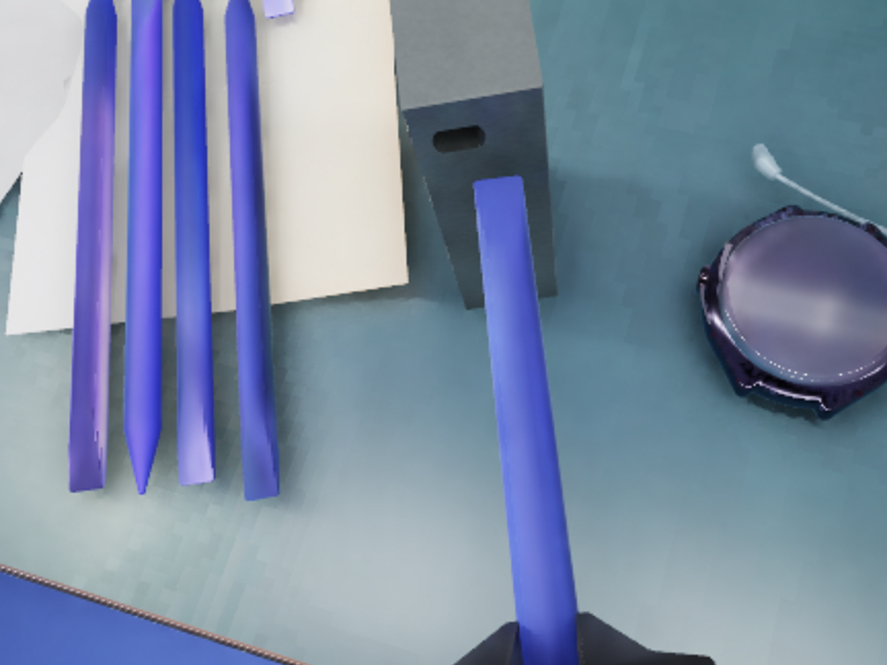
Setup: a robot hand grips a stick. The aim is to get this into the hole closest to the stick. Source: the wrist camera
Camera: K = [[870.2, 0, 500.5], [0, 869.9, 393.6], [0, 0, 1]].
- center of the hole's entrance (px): x=459, y=139
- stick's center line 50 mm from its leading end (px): x=528, y=448
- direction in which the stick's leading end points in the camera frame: [-0.09, -0.89, 0.44]
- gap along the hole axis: 7.3 mm
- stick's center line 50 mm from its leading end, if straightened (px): x=538, y=462
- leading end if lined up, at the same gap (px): x=463, y=176
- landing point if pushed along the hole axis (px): x=492, y=143

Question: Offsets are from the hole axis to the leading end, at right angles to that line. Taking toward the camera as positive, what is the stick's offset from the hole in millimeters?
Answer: -2.3 mm

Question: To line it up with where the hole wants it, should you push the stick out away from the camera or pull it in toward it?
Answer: Pull in

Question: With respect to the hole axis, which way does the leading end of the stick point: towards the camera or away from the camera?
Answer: away

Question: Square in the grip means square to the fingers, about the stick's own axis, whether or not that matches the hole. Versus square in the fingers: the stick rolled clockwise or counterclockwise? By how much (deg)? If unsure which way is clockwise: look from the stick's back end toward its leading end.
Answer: clockwise, 1°

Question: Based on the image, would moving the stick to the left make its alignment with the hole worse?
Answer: No

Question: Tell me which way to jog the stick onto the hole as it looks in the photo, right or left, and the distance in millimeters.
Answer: Left, 5.6 millimeters

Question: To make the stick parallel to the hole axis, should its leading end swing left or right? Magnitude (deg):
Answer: left, 1°
